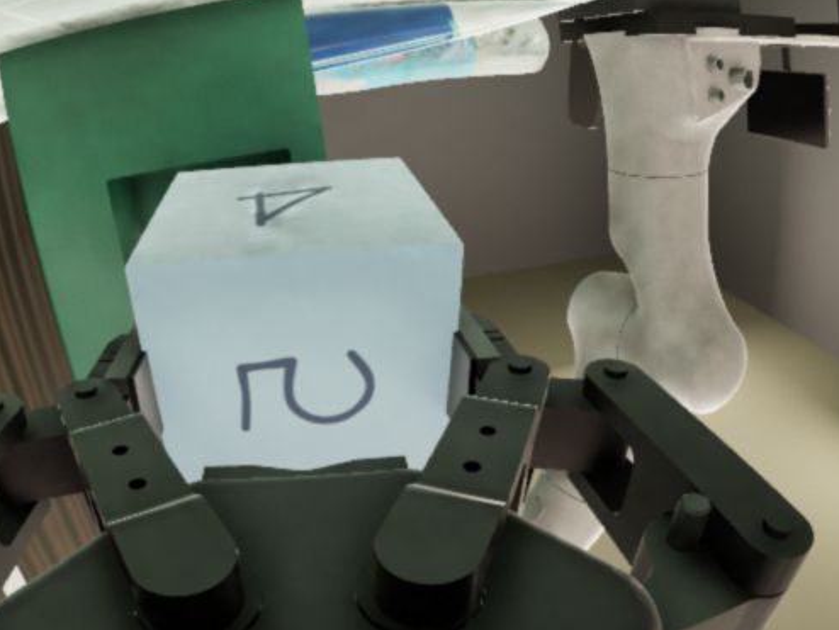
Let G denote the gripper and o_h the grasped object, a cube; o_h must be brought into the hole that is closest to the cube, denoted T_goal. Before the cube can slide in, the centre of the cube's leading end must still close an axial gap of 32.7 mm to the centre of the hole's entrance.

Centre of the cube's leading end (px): x=295, y=264
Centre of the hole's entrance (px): x=212, y=253
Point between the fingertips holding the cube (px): x=300, y=341
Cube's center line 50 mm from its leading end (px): x=300, y=346
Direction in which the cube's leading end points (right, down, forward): [-0.01, -0.41, 0.91]
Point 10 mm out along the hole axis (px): x=209, y=260
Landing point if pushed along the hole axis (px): x=293, y=239
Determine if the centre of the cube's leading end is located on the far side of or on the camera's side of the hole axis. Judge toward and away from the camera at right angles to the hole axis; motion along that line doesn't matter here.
Camera's side
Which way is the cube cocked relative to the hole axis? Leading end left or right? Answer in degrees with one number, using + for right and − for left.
-1.4
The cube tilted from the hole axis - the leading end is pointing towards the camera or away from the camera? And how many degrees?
Towards, 7.3°
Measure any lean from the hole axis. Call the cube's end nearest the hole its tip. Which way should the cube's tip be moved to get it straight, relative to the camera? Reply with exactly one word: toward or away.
away
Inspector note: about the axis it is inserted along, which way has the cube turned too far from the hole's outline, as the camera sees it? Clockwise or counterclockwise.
clockwise
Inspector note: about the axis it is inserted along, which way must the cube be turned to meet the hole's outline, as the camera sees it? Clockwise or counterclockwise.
counterclockwise
